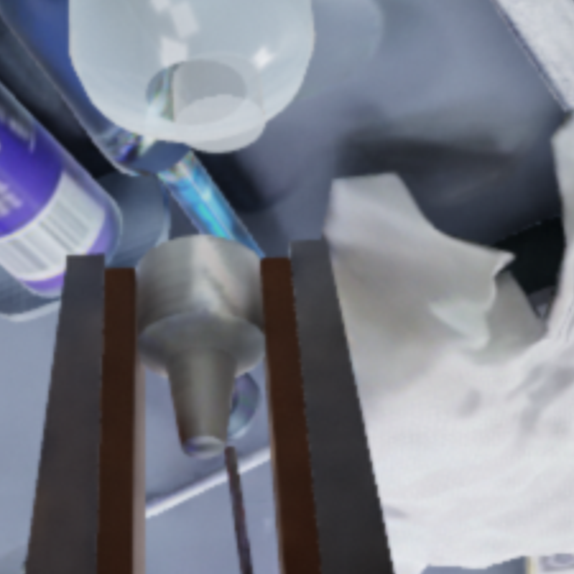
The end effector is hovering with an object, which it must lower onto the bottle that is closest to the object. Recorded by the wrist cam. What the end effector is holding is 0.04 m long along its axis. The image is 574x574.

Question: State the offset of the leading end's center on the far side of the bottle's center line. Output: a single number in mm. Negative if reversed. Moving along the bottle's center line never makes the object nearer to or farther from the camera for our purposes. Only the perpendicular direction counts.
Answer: +1.6
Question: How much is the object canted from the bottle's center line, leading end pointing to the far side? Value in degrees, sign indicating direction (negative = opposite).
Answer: 0
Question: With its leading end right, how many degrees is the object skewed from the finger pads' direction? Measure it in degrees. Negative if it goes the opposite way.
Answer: +1
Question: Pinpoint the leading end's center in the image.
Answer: [200, 273]
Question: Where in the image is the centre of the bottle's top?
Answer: [220, 124]
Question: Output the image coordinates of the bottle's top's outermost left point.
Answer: [175, 128]
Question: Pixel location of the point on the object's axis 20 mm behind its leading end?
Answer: [203, 449]
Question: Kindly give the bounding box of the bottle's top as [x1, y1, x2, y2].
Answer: [175, 95, 265, 153]
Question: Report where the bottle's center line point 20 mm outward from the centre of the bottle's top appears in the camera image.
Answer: [236, 279]
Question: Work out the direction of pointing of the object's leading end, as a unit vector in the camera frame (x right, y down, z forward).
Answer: [-0.04, -0.76, 0.64]
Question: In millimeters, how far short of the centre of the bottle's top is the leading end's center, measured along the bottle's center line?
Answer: 17.7 mm
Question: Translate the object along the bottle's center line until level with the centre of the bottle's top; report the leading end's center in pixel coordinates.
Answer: [188, 137]
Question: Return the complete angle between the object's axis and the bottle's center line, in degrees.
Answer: 3°
